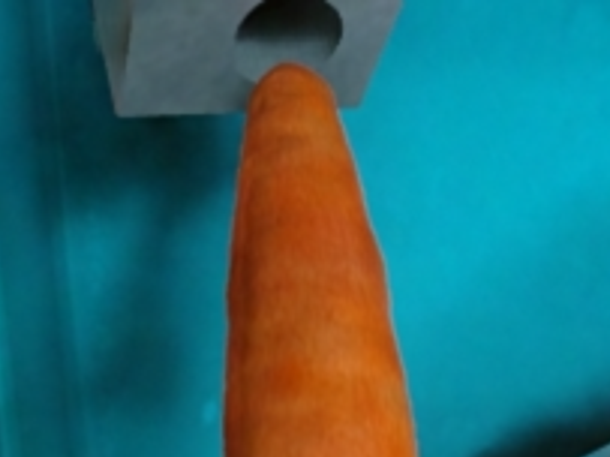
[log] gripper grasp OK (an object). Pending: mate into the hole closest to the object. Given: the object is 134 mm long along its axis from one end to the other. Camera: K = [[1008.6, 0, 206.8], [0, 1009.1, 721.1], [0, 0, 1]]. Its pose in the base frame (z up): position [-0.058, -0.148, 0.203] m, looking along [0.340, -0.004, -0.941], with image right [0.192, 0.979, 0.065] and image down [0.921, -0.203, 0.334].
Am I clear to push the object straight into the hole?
Not yet. Swing the object's rear end 9° right and 2° away from the camera, pivoting on its leading end. Shift the object 0.8 mm right and 2.4 mm towards the camera. Then push it straight in.
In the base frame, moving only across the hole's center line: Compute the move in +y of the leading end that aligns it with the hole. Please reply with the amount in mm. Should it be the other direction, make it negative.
0.2
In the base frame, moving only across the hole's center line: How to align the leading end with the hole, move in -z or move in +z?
+z
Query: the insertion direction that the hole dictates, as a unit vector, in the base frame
[-0.88, 0.00, -0.48]
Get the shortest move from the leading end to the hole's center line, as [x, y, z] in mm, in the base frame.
[-1.2, 0.2, 2.2]
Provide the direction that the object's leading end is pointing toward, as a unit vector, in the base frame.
[-0.86, 0.16, -0.48]
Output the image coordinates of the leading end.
(288, 71)
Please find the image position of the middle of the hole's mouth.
(287, 39)
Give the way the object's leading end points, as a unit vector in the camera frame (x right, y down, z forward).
[-0.04, -0.99, 0.16]
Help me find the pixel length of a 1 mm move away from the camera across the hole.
6.5
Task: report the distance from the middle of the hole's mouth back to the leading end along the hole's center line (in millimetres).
2.1
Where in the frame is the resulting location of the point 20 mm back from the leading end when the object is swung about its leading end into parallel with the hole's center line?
(323, 218)
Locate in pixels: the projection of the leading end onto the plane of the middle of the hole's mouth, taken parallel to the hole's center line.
(284, 56)
